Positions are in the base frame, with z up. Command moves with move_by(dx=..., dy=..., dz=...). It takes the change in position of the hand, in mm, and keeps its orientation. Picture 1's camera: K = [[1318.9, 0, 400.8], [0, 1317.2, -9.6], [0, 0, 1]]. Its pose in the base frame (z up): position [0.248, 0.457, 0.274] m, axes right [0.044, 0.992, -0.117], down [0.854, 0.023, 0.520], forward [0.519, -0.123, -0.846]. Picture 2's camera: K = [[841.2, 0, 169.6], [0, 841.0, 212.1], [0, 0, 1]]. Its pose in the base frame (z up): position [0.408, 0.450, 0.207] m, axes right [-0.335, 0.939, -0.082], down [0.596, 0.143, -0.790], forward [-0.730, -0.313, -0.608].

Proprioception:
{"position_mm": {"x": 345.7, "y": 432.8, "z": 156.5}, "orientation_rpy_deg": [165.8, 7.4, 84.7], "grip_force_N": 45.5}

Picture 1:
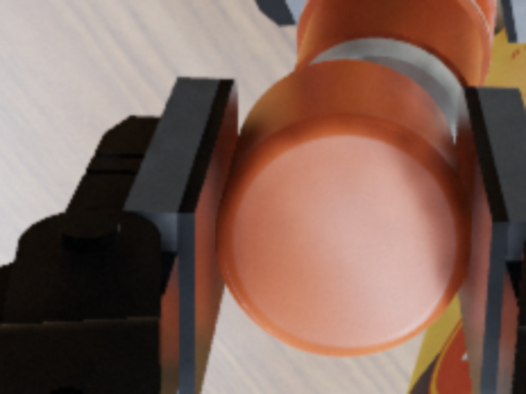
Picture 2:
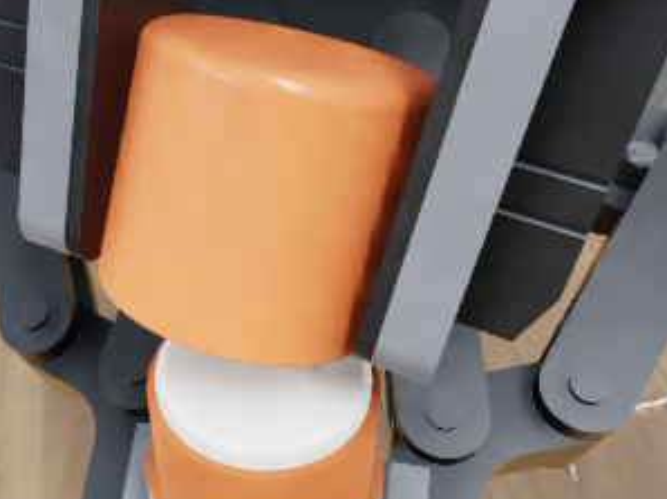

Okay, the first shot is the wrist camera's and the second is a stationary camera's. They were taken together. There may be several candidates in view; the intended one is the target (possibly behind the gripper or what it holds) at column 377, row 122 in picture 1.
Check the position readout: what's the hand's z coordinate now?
156.5 mm
